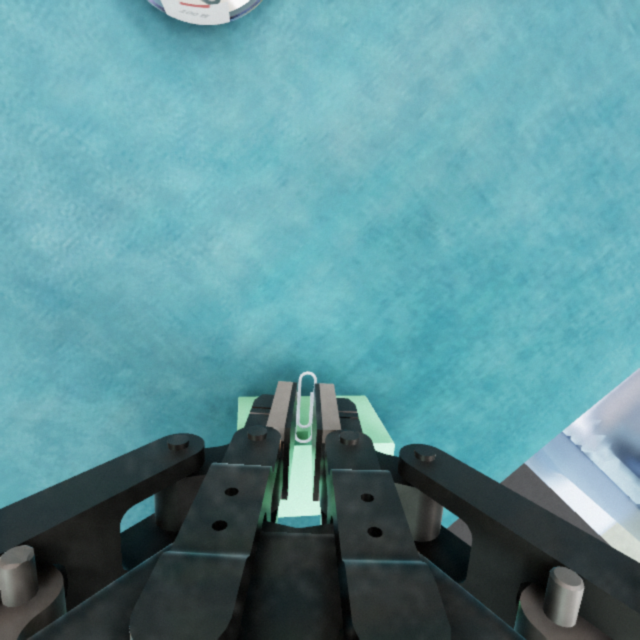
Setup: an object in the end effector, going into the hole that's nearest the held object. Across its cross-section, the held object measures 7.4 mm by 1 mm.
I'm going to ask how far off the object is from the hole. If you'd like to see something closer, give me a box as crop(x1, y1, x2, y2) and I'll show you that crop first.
crop(230, 360, 360, 490)
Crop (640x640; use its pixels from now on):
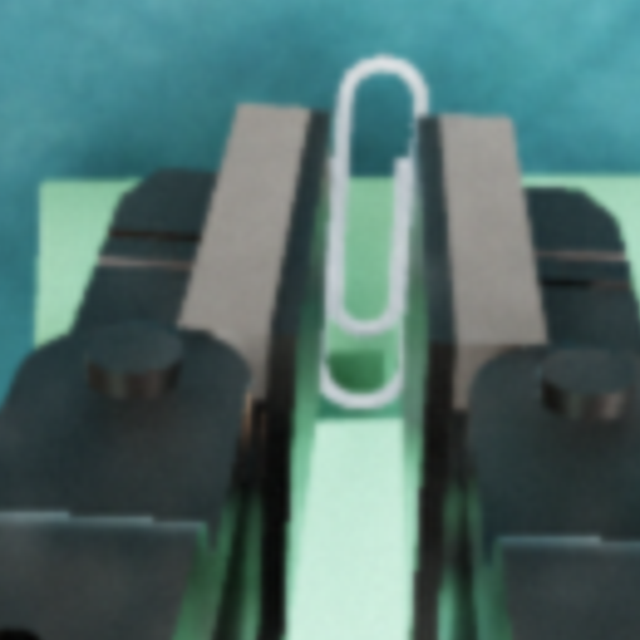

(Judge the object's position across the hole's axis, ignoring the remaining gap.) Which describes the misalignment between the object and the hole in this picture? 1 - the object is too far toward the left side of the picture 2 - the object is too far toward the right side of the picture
2

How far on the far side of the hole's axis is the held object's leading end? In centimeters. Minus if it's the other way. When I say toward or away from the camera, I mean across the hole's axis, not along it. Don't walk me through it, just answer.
-0.59

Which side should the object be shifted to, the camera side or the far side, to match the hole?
The far side, 5.9 mm.
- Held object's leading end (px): (360, 408)
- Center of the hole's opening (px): (322, 371)
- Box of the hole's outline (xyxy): [240, 350, 406, 393]
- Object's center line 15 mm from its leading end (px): (369, 224)
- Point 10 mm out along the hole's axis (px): (329, 253)
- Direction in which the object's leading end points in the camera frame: [-0.06, 0.96, 0.27]
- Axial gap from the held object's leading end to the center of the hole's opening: 0.06 cm
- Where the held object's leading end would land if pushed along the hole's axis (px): (359, 415)
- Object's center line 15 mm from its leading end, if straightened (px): (371, 223)
